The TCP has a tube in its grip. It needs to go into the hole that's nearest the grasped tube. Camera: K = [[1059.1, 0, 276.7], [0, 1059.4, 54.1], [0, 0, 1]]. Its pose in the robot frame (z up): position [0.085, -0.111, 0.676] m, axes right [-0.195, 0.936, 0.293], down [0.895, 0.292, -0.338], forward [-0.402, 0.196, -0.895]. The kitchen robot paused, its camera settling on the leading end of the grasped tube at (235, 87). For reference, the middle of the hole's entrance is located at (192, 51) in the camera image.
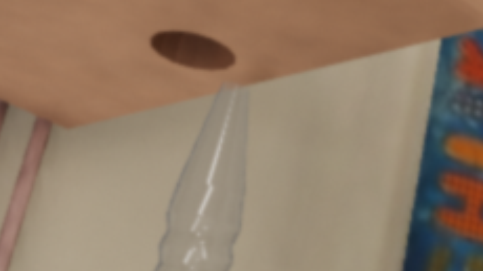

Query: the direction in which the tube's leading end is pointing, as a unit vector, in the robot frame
[-1.00, -0.01, 0.09]
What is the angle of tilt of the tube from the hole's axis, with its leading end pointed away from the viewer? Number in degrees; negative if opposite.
-5
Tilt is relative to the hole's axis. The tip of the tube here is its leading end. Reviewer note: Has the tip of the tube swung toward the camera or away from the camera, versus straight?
The tip has swung 5° toward the camera.
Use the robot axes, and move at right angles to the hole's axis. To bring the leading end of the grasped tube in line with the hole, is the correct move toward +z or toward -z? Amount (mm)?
4.2 mm -z
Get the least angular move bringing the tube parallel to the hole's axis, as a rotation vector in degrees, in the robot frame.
[0, -5, -1]
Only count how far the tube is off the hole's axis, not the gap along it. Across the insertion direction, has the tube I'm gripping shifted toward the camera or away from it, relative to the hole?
It has shifted toward the camera.
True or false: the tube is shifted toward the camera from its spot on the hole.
True
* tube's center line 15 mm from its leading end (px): (209, 199)
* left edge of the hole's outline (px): (149, 40)
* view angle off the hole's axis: 67 deg
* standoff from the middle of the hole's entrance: 4.8 mm
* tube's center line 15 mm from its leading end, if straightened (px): (210, 196)
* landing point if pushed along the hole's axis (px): (243, 53)
